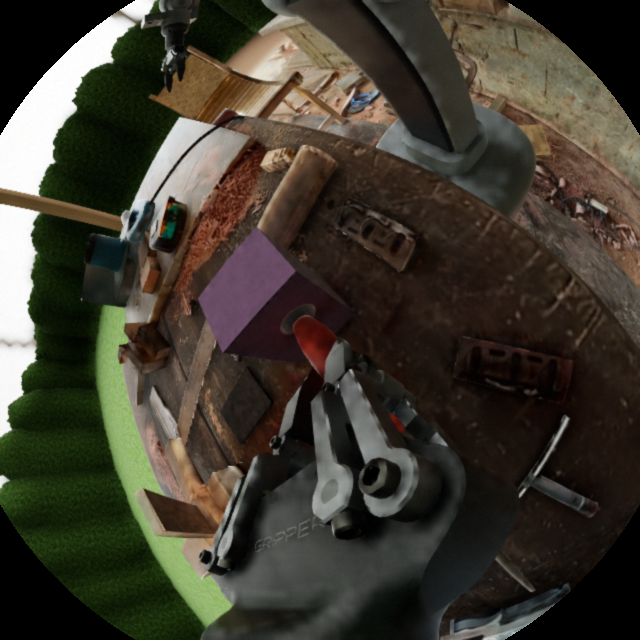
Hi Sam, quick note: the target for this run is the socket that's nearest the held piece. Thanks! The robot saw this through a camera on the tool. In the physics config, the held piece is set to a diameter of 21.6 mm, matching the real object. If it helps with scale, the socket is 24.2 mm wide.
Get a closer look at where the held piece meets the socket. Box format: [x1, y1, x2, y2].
[250, 270, 350, 370]
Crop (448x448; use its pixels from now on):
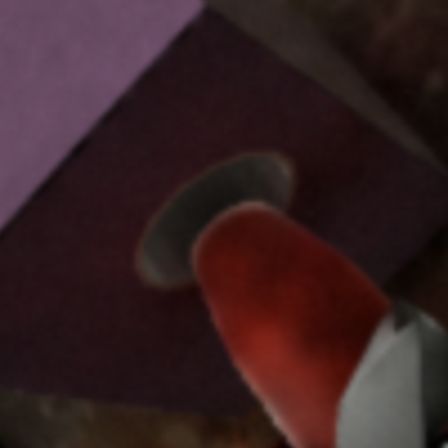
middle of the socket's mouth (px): (218, 222)
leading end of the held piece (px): (232, 238)
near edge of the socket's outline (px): (189, 185)
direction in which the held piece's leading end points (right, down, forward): [-0.57, -0.65, 0.50]
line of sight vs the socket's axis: 60.4°

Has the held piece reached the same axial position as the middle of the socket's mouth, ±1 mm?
yes
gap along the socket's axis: 0.5 mm
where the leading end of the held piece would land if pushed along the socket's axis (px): (230, 236)

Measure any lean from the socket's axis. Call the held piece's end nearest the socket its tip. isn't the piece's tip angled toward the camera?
no

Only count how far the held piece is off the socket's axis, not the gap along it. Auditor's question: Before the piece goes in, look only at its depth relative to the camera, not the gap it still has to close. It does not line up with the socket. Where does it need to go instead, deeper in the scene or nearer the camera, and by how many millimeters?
Nearer the camera, 5.2 mm
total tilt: 3.5°
